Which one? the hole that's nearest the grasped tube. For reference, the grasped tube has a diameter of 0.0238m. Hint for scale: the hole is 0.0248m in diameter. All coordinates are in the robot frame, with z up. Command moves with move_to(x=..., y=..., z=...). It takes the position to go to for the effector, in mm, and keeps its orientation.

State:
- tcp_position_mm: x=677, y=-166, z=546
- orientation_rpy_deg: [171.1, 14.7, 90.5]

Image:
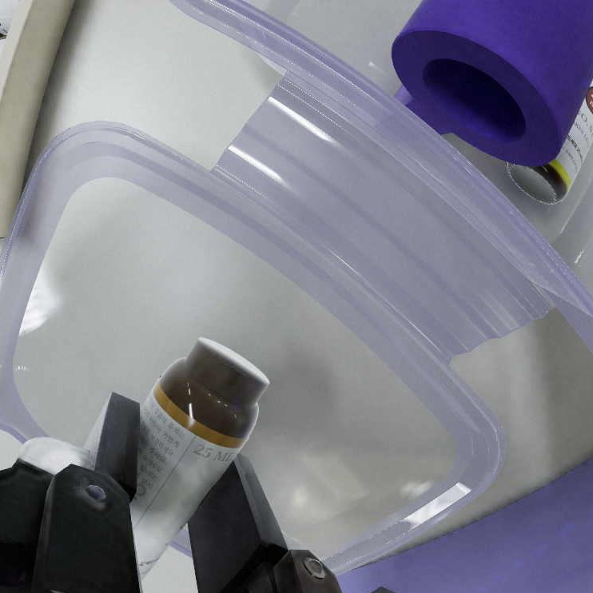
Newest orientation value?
[171.1, 14.7, 90.5]
